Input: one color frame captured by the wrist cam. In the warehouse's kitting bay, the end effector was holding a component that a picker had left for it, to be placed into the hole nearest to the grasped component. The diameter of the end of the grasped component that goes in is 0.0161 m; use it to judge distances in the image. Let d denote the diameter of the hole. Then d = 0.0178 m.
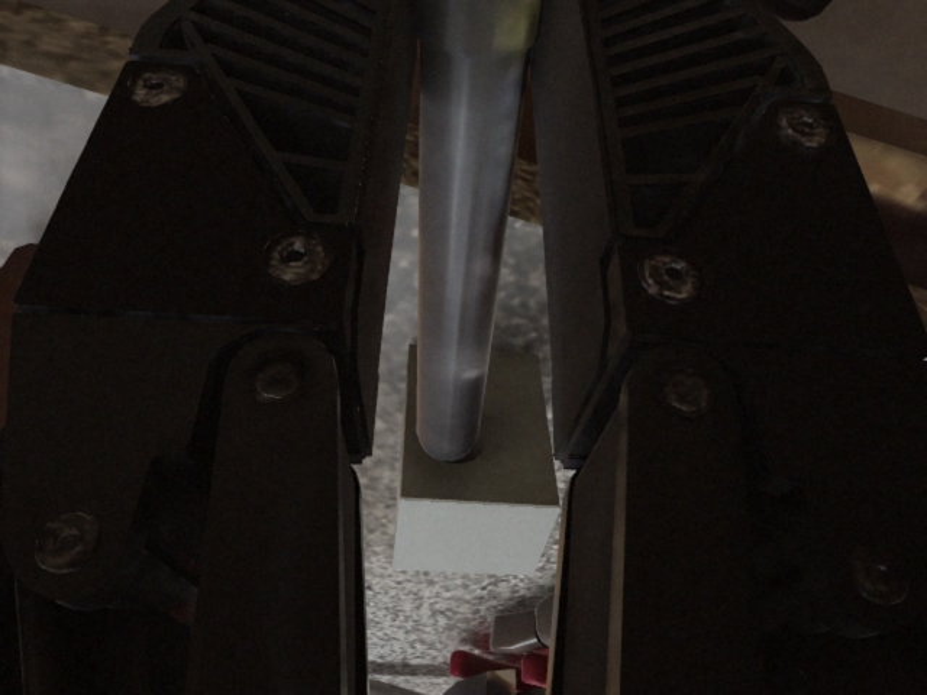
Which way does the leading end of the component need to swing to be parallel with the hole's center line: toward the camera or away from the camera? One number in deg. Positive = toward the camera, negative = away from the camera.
1
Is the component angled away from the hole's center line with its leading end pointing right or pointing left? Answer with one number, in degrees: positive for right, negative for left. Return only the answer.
4
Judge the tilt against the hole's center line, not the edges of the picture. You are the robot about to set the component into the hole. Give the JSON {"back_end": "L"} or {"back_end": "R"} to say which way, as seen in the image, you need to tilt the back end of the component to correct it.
{"back_end": "R"}
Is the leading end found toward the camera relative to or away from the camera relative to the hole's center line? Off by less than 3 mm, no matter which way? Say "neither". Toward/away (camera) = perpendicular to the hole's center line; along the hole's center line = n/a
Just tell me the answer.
Toward
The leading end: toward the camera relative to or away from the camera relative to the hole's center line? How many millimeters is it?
Toward, 6.6 mm
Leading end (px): (447, 439)
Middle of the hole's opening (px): (454, 436)
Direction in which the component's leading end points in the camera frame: [-0.06, 0.71, 0.70]
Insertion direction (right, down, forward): [-0.13, 0.72, 0.68]
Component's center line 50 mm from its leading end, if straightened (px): (474, 286)
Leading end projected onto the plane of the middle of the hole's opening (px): (444, 454)
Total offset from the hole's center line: 6.8 mm
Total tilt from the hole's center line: 4°
